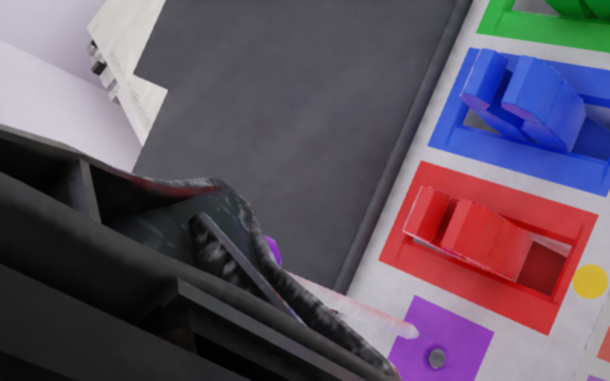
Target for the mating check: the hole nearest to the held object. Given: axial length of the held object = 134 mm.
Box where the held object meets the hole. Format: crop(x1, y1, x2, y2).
crop(340, 261, 460, 381)
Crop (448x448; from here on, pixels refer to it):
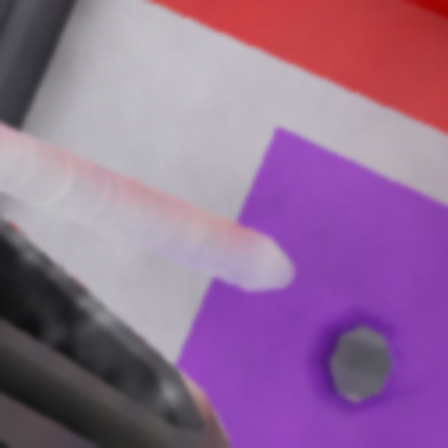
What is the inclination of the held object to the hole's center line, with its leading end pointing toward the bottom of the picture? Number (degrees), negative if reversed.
4
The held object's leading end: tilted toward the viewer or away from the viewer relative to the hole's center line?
Toward
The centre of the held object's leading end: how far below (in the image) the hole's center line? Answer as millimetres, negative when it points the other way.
-6.0
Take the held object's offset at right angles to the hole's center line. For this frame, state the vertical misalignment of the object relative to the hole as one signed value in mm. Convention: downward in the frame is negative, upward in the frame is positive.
+6.0 mm
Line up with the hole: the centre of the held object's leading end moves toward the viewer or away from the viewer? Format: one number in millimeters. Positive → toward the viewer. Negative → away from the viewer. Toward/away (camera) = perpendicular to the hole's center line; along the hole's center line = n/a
-1.2
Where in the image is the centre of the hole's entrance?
[348, 361]
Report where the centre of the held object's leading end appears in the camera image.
[283, 273]
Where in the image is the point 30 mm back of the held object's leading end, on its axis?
[62, 182]
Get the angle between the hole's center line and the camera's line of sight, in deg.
29°
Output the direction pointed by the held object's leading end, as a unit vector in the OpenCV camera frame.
[0.70, 0.37, 0.61]
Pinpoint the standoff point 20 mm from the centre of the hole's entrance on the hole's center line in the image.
[237, 331]
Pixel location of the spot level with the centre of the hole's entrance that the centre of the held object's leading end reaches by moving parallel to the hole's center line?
[374, 301]
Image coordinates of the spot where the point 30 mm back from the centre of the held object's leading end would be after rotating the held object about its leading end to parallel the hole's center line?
[96, 217]
